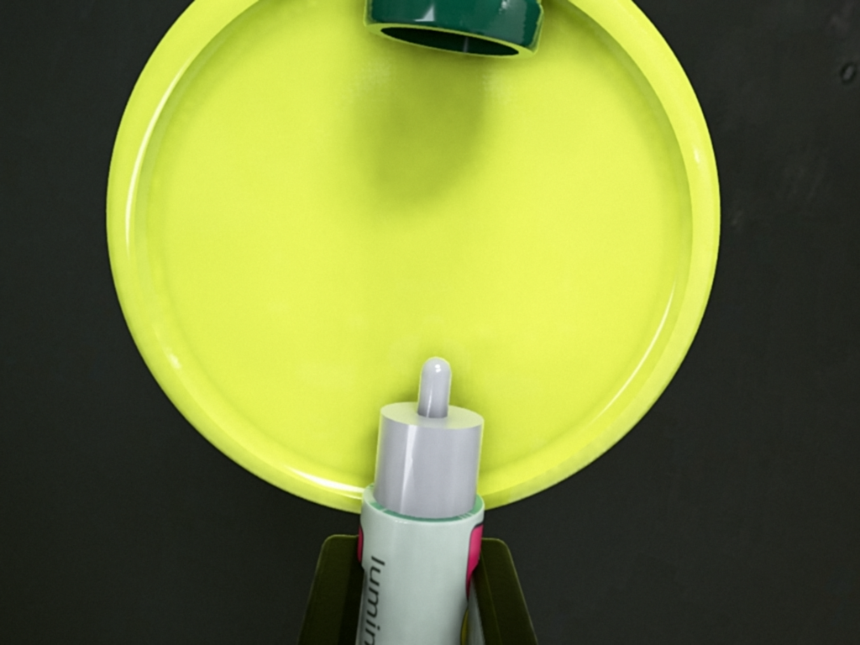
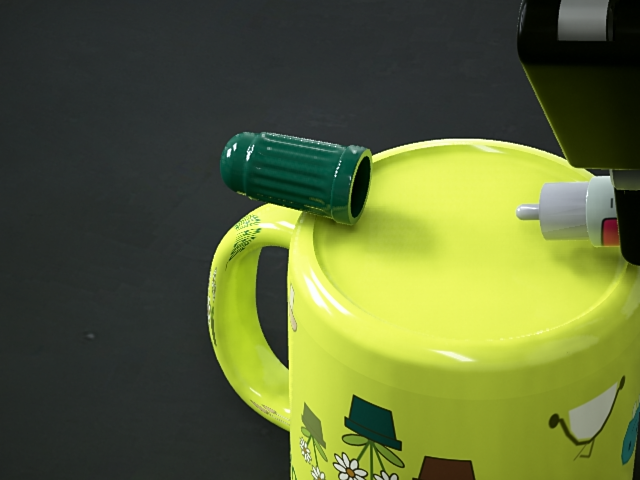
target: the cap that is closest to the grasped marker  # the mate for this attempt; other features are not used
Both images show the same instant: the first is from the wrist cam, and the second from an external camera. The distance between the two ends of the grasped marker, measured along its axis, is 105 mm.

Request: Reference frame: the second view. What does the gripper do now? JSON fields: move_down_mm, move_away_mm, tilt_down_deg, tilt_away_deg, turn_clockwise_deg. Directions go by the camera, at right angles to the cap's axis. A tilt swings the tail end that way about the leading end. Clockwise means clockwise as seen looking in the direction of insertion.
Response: {"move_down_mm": 1.4, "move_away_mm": -4.4, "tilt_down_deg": 13, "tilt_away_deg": 6, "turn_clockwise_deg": 0}
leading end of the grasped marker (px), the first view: [437, 357]
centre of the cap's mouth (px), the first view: [450, 42]
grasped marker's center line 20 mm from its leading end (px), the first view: [424, 506]
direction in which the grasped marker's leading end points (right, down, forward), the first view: [0.09, -0.99, -0.09]
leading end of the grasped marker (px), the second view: [515, 212]
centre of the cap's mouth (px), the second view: [360, 186]
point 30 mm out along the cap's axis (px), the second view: [483, 212]
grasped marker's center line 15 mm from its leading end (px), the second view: [578, 210]
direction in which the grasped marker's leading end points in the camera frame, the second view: [-0.93, 0.02, 0.36]
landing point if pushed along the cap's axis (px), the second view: [366, 181]
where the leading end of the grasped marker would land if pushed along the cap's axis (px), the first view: [488, 50]
